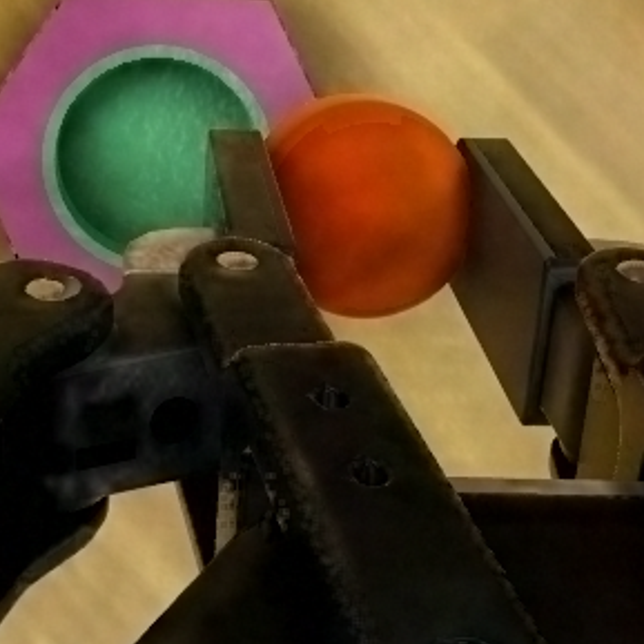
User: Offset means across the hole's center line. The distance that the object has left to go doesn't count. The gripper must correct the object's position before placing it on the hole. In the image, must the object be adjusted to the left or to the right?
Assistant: To the left
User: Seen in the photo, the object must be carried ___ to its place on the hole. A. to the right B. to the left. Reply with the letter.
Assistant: B
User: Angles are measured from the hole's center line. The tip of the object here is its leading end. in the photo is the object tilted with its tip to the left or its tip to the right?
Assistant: left
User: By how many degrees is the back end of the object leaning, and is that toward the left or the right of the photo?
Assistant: 2.7°, toward the right.
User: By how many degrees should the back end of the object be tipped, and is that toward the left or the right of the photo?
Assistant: 2.7°, toward the left.
